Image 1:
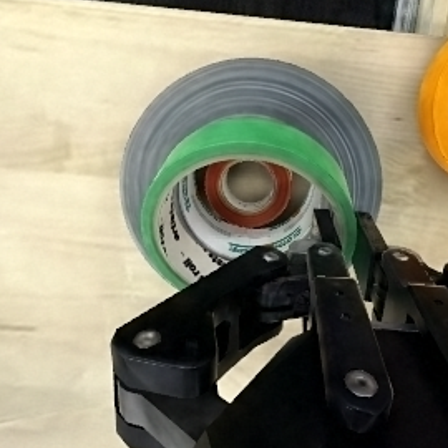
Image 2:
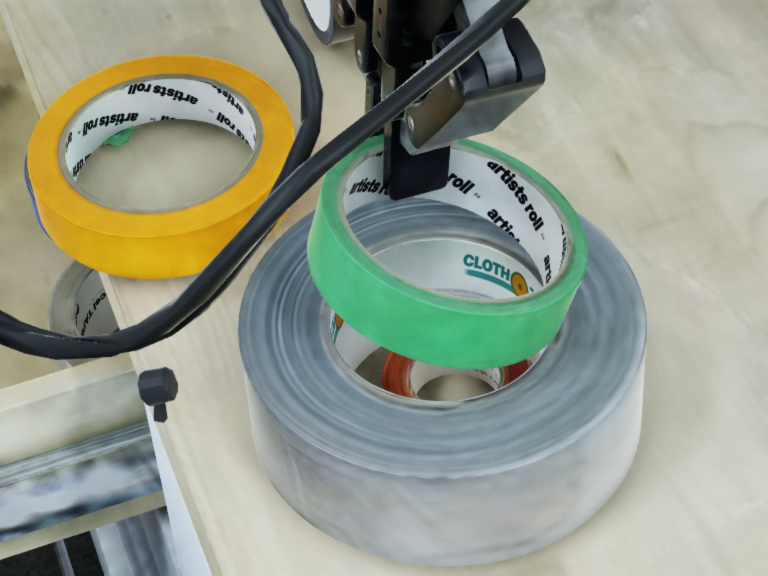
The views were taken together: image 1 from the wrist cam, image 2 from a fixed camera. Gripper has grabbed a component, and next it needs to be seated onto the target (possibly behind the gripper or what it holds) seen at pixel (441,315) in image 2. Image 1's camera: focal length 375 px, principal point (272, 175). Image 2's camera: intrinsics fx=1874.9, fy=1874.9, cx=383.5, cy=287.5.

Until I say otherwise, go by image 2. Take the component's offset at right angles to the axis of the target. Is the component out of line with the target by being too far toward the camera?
No
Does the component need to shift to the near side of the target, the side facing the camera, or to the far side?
near
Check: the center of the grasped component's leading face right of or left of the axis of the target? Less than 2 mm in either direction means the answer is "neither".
neither
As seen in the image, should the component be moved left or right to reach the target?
Right
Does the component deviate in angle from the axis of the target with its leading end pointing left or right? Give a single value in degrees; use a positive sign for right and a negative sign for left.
-16
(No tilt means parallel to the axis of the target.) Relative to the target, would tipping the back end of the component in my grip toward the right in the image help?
No
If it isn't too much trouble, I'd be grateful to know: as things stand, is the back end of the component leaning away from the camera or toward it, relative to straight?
Away
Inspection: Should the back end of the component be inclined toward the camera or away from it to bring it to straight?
The back end should be inclined 6° toward the camera.
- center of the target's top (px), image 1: (250, 195)
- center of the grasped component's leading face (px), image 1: (252, 205)
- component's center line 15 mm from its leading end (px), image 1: (249, 225)
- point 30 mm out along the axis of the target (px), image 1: (246, 213)
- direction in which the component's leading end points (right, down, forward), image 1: [0.04, -0.50, 0.87]
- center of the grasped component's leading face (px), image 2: (436, 273)
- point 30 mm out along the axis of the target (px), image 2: (439, 254)
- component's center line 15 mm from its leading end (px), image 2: (448, 240)
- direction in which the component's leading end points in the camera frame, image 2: [-0.24, 0.72, 0.65]
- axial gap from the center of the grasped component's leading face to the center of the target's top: 19.4 mm
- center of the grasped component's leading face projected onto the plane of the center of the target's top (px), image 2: (437, 311)
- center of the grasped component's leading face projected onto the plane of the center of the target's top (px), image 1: (254, 194)
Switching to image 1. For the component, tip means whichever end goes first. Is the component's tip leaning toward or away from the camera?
It's leaning toward the camera.
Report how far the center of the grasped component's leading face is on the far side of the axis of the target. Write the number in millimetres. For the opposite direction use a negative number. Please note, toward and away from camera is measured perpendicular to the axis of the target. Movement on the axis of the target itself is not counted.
-0.7
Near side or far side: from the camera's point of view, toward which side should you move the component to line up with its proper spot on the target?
Far side
